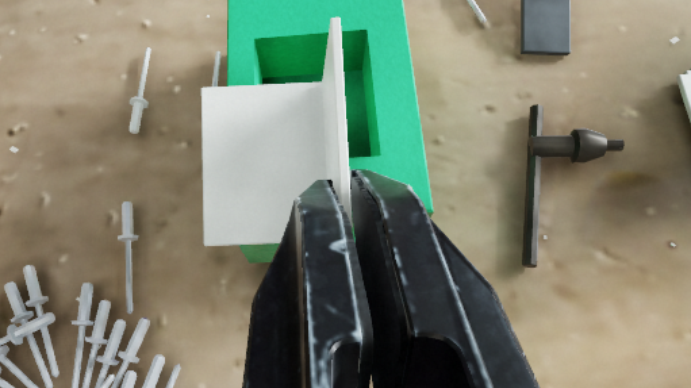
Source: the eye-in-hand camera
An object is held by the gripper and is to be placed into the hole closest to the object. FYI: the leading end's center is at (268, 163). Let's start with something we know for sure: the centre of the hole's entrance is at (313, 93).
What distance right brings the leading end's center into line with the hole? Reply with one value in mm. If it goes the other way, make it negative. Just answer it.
+14.9
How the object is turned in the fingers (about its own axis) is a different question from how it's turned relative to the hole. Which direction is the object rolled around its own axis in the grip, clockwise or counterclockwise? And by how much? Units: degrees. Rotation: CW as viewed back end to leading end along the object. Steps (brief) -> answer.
Across its leading end, its midline runs from (203, 166) to (333, 160)
Square in the fingers, that would run from (203, 165) to (333, 161)
So it's rolled about 1° counterclockwise
Answer: counterclockwise, 1°
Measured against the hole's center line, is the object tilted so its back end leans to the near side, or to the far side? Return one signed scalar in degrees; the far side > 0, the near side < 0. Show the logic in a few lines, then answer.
If it were straight, the object would be seen about 26° from end-on
It's seen about 14° from end-on
Its back end leans 26 - 14 = 12° to the near side, so its leading end points to the far side
Answer: -12
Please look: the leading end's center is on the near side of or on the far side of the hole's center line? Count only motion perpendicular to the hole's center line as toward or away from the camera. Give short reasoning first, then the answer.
Leading end at (268, 163), hole at (313, 93)
Gap along the axis ≈ 7.1 mm
Pushed straight in, it lands at (271, 174)
Its miss has a component of 74.2 px to the near side
Scale that way ≈ 3.12 px/mm
Offset = 74.2 / 3.12 = 23.8 mm
Answer: near side
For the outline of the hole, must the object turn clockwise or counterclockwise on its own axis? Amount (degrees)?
0°
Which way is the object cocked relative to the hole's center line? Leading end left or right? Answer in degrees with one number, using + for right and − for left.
-2
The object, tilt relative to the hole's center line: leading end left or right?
left
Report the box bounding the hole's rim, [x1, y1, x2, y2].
[253, 29, 381, 164]
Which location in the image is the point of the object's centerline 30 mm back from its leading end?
(259, 129)
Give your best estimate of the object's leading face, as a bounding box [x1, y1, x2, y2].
[202, 83, 337, 246]
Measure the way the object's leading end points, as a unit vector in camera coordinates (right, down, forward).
[0.03, 0.13, 0.99]
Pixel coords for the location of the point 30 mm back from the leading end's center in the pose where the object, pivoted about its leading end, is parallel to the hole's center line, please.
(251, 100)
